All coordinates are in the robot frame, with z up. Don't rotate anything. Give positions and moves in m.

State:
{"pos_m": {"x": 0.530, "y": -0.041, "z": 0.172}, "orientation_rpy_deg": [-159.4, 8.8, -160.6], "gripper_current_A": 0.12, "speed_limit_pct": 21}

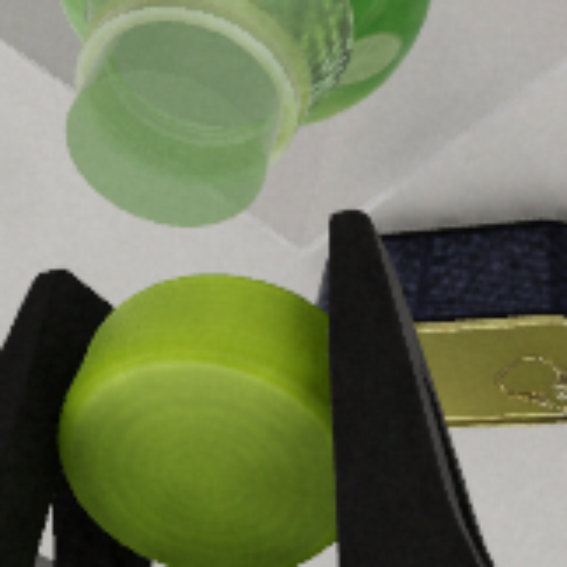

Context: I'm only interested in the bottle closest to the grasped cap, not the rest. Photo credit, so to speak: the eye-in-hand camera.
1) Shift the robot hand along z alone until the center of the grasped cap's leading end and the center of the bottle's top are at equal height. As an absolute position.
{"x": 0.530, "y": -0.041, "z": 0.141}
